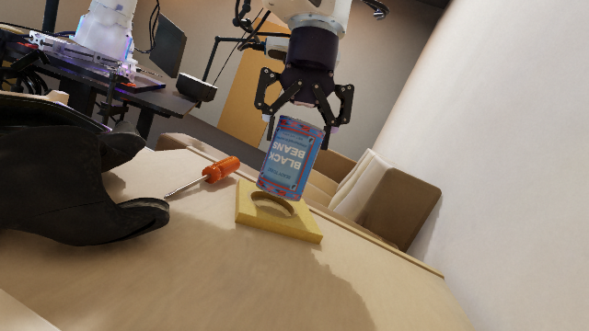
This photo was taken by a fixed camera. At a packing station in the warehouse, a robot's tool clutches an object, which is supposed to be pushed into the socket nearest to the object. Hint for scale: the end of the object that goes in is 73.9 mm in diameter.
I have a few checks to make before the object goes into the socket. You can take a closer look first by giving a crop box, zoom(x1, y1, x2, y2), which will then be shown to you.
zoom(200, 100, 330, 230)
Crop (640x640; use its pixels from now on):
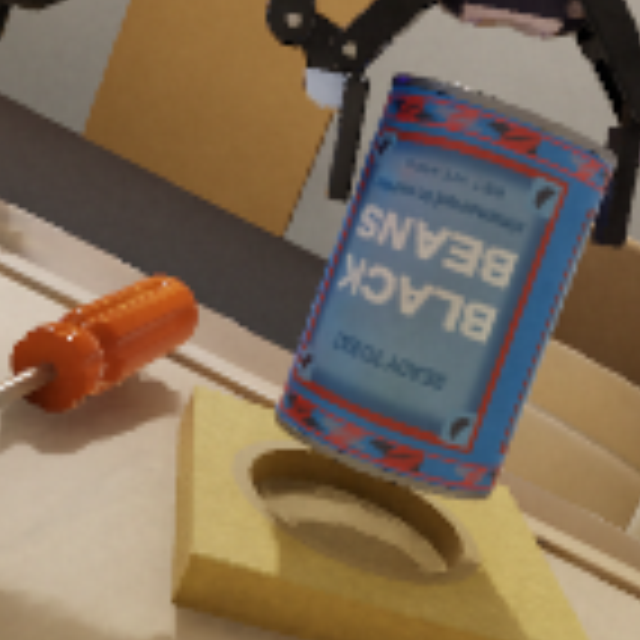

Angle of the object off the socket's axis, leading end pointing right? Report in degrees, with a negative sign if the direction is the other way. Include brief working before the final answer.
Leading end at (382, 455)
50 mm back along its center line: (436, 308)
If it were straight, that would be at (445, 315)
The difference has a component of 10.5 px left
At about 3.18 px/mm, that's 10.5 / 3.18 = 3.3 mm
Its top leans asin(3.3 / 50) = 4° that way, so its leading end points right
Answer: 4

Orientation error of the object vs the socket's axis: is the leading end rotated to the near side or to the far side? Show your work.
If it were straight, the object would be seen about 71° from end-on
It's seen about 80° from end-on
Its top leans 80 - 71 = 9° to the far side, so its leading end points to the near side
Answer: near side

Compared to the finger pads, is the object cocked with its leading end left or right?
left

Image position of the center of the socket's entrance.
(358, 507)

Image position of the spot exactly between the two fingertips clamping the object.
(467, 256)

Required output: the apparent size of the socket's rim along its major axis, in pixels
230

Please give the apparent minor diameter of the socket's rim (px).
89

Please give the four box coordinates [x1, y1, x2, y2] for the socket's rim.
[249, 449, 463, 573]

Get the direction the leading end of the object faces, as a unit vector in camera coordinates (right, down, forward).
[-0.35, 0.94, 0.05]

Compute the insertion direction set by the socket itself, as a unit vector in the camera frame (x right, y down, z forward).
[-0.40, 0.89, 0.21]

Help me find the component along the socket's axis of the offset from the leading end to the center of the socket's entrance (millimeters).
19.4

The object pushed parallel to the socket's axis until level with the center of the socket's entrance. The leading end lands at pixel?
(359, 508)

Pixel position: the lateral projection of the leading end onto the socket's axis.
(381, 454)
